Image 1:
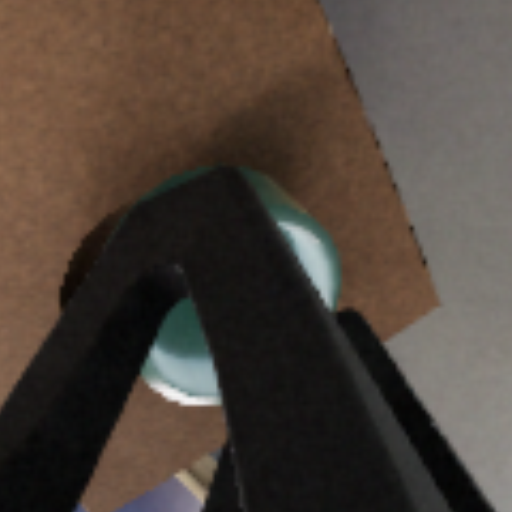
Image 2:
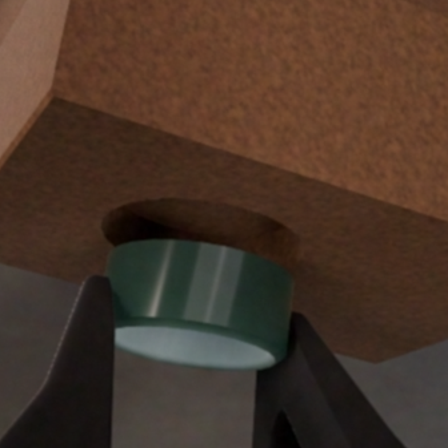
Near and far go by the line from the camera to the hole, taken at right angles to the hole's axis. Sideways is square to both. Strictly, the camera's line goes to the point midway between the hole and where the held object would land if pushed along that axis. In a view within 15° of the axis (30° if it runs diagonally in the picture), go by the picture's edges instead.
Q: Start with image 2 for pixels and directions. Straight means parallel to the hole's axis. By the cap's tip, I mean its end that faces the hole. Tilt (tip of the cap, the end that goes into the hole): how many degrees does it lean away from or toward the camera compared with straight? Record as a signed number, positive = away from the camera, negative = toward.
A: -4°

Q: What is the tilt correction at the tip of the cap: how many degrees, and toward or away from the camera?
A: 4° away from the camera

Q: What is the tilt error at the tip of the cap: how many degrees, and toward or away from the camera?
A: 4° toward the camera

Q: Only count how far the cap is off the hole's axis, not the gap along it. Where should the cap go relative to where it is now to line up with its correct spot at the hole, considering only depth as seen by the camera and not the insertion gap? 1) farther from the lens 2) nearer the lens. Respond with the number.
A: 2

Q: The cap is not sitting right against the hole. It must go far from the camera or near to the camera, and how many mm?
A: Near to the camera, by 5 mm.

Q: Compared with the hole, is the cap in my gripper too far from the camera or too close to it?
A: It's too far from the camera.
